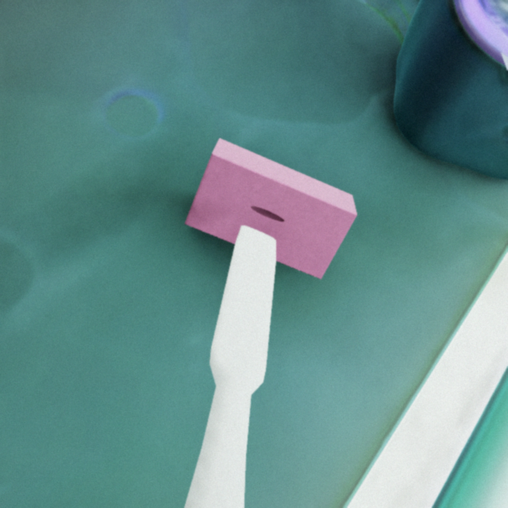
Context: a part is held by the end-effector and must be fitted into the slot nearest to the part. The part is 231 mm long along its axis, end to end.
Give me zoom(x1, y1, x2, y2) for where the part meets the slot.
zoom(180, 130, 350, 300)
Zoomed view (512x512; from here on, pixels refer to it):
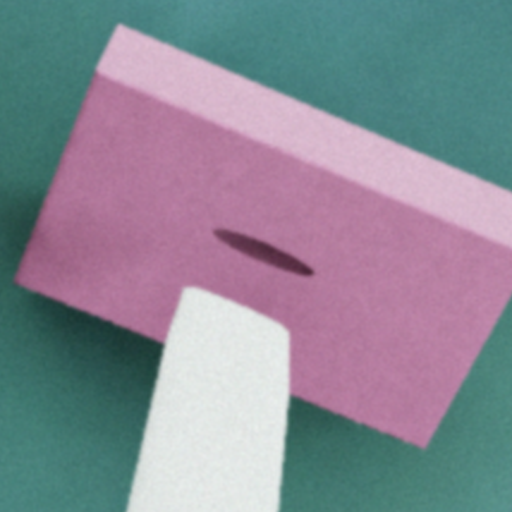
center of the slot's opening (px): (263, 252)
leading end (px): (237, 306)
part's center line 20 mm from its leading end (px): (228, 366)
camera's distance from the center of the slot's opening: 26.7 cm
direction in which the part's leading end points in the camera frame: [0.07, -0.44, 0.89]
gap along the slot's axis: 35.2 mm
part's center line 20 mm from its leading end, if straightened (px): (227, 369)
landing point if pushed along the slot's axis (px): (251, 215)
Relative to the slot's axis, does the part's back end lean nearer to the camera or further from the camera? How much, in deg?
1° nearer
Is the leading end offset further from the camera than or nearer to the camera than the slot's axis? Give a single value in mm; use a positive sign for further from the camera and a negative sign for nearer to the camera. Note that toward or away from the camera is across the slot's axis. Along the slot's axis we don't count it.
-6.2
